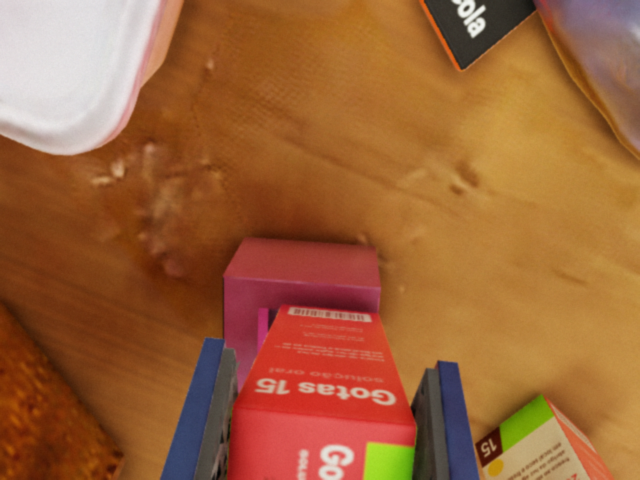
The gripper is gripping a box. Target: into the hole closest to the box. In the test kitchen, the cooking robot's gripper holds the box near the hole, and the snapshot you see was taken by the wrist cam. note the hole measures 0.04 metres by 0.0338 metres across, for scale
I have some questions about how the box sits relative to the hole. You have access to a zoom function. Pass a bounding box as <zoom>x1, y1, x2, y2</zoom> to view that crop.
<zoom>210, 200, 490, 480</zoom>
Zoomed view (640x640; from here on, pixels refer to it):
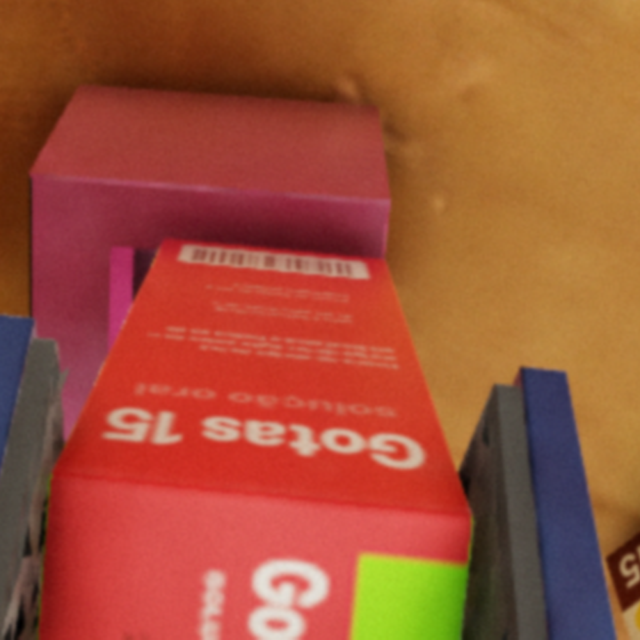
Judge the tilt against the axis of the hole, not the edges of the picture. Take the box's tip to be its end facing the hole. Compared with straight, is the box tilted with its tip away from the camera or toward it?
It's tilted with its tip away from the camera.
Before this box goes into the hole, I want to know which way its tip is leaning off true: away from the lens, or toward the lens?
Away from the lens
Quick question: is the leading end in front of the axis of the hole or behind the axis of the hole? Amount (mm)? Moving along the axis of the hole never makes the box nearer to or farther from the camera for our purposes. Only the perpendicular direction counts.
4.4 mm in front
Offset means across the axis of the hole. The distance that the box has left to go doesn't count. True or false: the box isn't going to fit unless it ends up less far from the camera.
False
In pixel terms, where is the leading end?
(262, 377)
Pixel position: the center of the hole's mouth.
(215, 370)
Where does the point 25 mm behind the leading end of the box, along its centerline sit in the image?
(258, 439)
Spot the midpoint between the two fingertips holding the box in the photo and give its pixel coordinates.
(263, 437)
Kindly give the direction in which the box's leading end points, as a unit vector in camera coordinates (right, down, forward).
[0.03, -0.09, 1.00]
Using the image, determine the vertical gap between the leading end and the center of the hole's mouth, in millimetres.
7.4
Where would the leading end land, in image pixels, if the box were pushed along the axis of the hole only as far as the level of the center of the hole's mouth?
(264, 351)
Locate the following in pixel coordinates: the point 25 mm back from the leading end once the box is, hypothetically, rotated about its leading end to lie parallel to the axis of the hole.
(254, 481)
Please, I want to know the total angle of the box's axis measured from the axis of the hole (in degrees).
14
